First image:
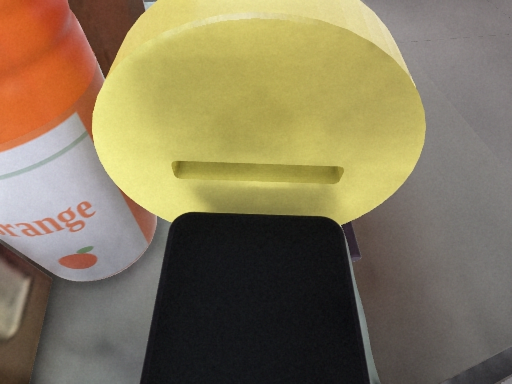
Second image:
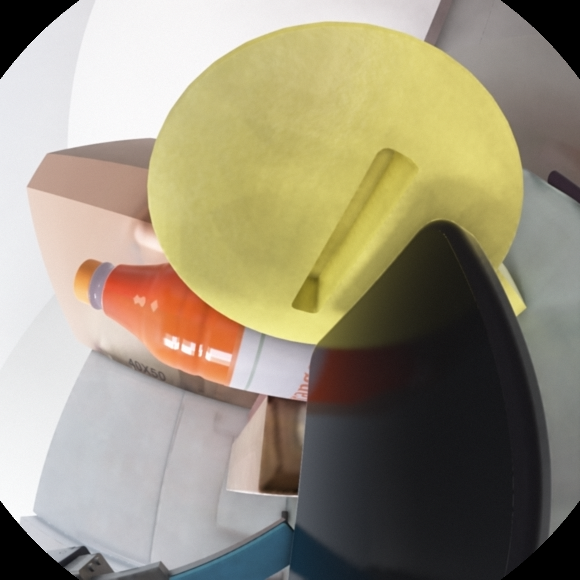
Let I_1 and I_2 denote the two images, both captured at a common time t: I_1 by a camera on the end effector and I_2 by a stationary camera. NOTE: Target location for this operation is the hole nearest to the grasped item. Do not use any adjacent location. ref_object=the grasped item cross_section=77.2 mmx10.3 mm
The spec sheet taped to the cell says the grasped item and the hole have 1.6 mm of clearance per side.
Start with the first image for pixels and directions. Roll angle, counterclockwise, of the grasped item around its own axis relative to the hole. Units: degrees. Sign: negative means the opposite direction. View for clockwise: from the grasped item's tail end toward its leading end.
-1
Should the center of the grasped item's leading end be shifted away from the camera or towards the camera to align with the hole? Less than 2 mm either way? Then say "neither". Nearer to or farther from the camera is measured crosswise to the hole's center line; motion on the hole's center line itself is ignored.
towards
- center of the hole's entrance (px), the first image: (258, 172)
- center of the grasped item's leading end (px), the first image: (257, 217)
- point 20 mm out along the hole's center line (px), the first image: (257, 208)
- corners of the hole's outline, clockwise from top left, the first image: (169, 160), (346, 166), (338, 184), (175, 178)
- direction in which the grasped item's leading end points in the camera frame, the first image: [0.01, -0.82, 0.57]
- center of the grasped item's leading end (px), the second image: (369, 301)
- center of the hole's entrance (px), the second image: (341, 252)
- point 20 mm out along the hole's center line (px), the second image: (344, 296)
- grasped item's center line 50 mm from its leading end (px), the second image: (377, 473)
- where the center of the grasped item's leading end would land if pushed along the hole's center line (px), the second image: (363, 259)
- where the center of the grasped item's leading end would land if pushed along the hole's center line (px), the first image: (257, 183)
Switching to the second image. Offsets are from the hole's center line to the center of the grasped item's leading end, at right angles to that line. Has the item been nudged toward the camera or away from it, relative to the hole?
Away from it
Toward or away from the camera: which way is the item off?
Away from the camera
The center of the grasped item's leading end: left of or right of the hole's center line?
right
